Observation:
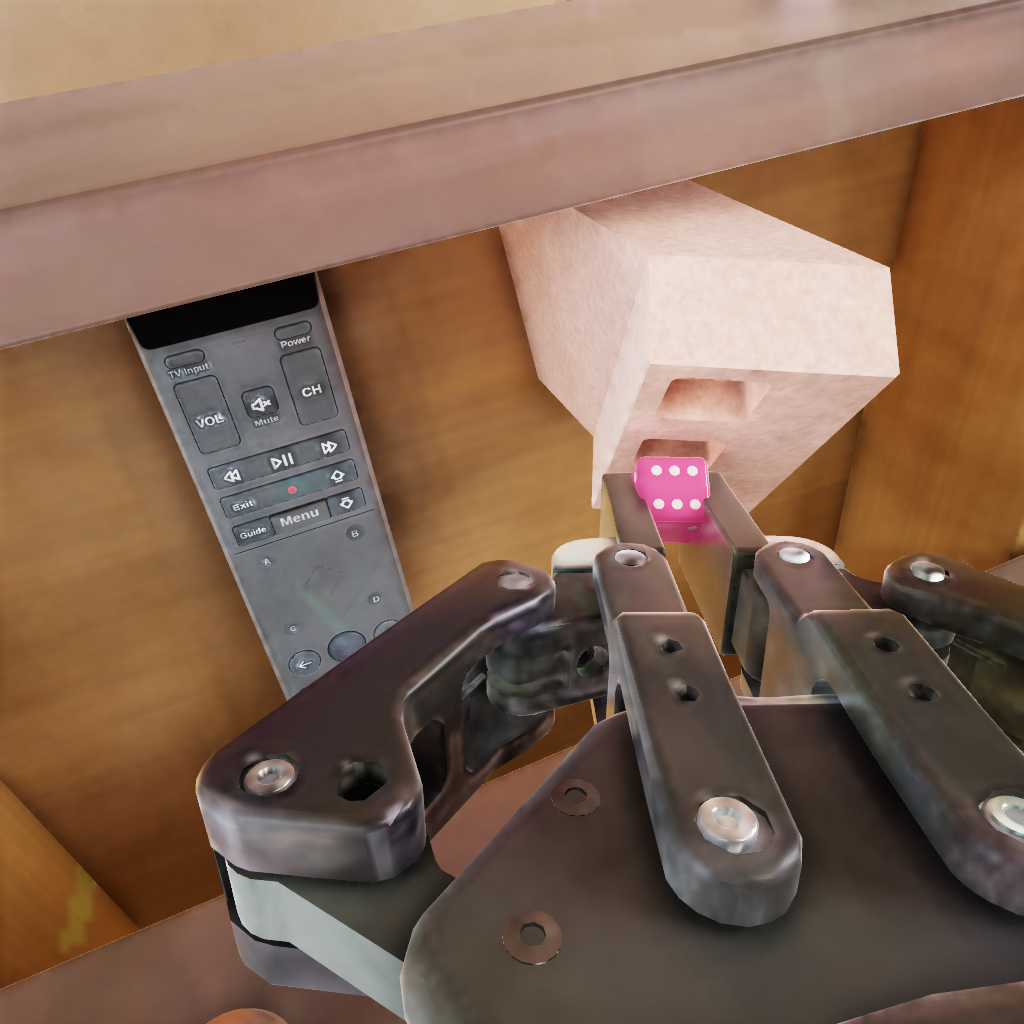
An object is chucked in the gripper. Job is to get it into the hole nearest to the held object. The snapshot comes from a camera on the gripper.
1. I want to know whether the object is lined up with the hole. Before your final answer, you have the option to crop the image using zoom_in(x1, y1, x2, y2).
zoom_in(570, 390, 800, 620)
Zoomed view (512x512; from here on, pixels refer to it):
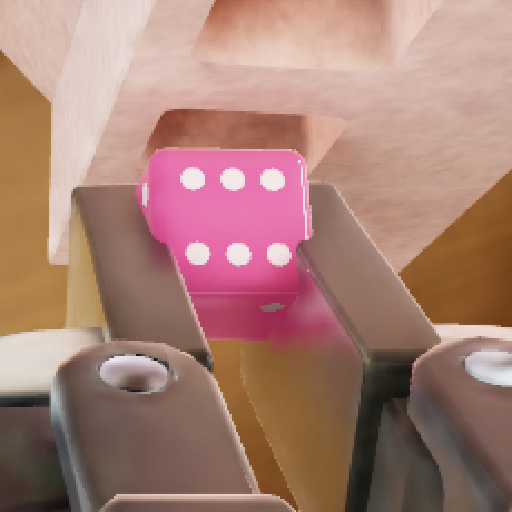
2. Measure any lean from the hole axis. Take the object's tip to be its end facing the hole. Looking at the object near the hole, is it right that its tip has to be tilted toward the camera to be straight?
Yes
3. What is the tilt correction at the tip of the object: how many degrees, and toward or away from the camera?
4° toward the camera
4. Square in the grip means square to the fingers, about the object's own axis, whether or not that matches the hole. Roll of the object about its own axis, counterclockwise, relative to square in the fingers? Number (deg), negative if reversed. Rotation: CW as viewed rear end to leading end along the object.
-2
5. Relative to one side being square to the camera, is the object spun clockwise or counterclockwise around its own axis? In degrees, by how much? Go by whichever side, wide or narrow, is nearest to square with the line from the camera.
clockwise, 14°
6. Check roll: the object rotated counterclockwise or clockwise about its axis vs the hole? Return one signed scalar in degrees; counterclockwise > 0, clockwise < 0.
-1
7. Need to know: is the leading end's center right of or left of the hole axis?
left
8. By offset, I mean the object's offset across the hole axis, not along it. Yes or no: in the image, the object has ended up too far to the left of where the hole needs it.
Yes
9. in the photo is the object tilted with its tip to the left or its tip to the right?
left
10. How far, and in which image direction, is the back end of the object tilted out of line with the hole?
4° to the right
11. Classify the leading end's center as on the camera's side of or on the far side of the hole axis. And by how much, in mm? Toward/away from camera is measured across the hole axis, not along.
camera's side, 7.9 mm
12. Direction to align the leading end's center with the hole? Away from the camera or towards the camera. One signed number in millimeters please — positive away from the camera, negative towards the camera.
7.9
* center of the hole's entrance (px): (238, 145)
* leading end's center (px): (212, 174)
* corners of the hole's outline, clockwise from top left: (164, 107), (353, 117), (305, 180), (134, 170)
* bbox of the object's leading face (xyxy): [123, 141, 308, 205]
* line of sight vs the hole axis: 69°
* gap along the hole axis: 5.8 mm
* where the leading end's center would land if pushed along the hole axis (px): (212, 115)
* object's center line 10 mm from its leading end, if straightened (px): (212, 279)
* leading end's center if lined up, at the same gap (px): (238, 202)
